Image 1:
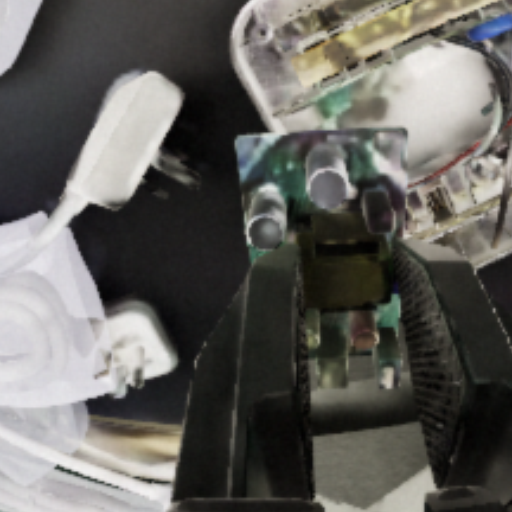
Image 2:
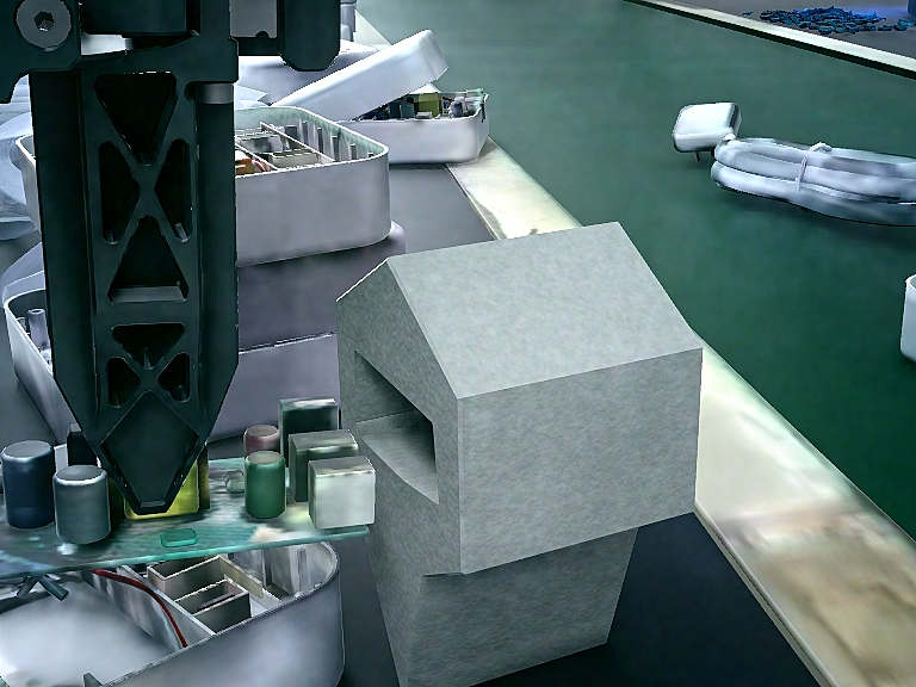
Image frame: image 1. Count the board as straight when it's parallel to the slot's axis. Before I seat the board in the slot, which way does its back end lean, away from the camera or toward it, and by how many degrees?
Toward the camera, by 4 degrees.
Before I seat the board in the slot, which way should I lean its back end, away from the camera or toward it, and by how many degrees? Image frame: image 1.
Away from the camera, by 4 degrees.
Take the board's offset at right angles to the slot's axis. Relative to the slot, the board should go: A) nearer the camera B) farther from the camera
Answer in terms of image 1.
A
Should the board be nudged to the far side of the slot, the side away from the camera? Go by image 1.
No
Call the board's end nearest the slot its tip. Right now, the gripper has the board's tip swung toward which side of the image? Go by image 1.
Left
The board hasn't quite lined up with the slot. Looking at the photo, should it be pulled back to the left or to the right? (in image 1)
It should be pulled back to the right.
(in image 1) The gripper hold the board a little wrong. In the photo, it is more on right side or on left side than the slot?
Left side
